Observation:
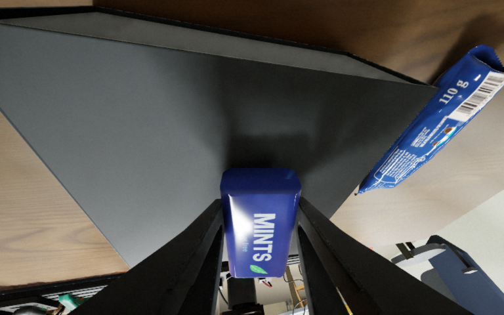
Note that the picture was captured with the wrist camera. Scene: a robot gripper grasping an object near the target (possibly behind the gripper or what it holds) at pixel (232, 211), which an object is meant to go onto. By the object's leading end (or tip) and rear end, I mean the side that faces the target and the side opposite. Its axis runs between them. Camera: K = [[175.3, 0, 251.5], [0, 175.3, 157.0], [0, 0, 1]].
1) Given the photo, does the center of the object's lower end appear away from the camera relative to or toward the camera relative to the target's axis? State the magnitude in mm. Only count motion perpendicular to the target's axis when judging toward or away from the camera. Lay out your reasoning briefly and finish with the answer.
Leading end at [257, 214], target at [232, 211]
Gap along the axis ≈ 10.3 mm
Pushed straight on, it lands at [255, 201]
Its miss has a component of 6.1 px toward the camera
Scale that way ≈ 0.76 px/mm
Offset = 6.1 / 0.76 = 8.0 mm
=> toward, 8.0 mm

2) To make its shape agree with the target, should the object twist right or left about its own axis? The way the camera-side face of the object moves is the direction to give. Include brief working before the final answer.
Across its leading end, its midline runs from [231, 214] to [284, 214]
Matched to the target, that would run from [231, 212] to [283, 217]
So it's rolled about 8° left
=> right

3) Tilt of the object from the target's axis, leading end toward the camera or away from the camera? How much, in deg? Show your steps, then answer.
Leading end at [257, 214]
20 mm back along its center line: [259, 242]
If it were straight, that would be at [263, 245]
The difference has a component of 2.8 px toward the camera
At about 0.7 px/mm, that's 2.8 / 0.7 = 4.0 mm
Its rear end leans asin(4.0 / 20) = 12° that way, so its leading end points away from the camera
=> away, 12°

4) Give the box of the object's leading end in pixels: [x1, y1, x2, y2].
[227, 167, 290, 248]

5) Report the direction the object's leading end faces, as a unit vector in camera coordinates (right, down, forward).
[-0.01, -0.51, 0.86]

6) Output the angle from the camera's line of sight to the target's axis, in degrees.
59°

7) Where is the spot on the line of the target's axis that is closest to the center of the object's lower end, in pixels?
[233, 224]

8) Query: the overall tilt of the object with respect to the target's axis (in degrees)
13°
